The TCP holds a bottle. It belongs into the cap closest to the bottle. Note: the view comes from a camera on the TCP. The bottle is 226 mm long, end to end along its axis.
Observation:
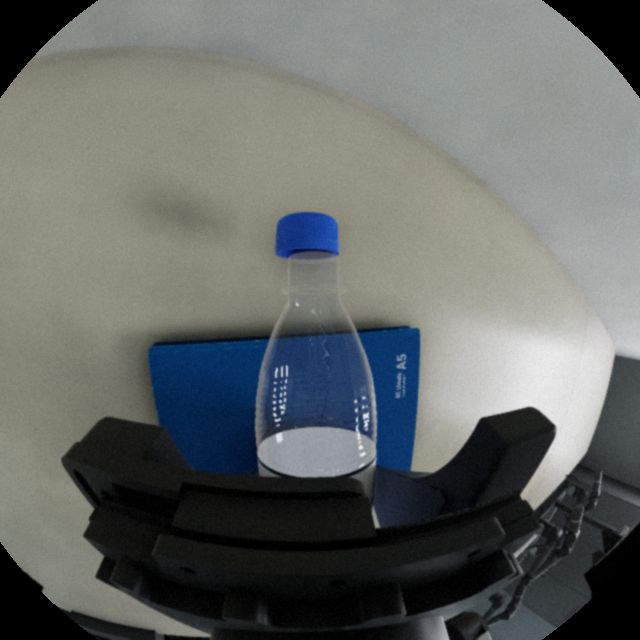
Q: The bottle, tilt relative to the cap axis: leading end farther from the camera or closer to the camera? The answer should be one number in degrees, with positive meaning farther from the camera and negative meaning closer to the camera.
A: 4
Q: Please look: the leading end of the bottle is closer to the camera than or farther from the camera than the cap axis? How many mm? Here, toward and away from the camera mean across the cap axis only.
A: Can't tell exactly from this view: probably between 3.0 mm closer and 8.0 mm farther. I'd look again from closer, or from another side.
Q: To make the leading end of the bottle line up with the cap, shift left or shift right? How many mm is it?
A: 3.1 mm left
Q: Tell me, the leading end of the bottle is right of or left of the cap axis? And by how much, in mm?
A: 3.1 mm right
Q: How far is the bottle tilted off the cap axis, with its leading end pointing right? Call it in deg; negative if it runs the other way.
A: -1
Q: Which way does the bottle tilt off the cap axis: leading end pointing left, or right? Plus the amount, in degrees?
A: 1° left
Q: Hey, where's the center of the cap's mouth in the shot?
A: (307, 254)
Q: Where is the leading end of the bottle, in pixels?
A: (313, 258)
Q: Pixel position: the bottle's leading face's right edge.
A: (338, 258)
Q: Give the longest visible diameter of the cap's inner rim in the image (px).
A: 53
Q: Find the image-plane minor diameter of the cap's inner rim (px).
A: 10
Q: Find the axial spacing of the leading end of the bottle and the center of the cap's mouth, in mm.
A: 1.5
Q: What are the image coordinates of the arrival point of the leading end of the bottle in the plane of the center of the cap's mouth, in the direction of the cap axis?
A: (313, 255)
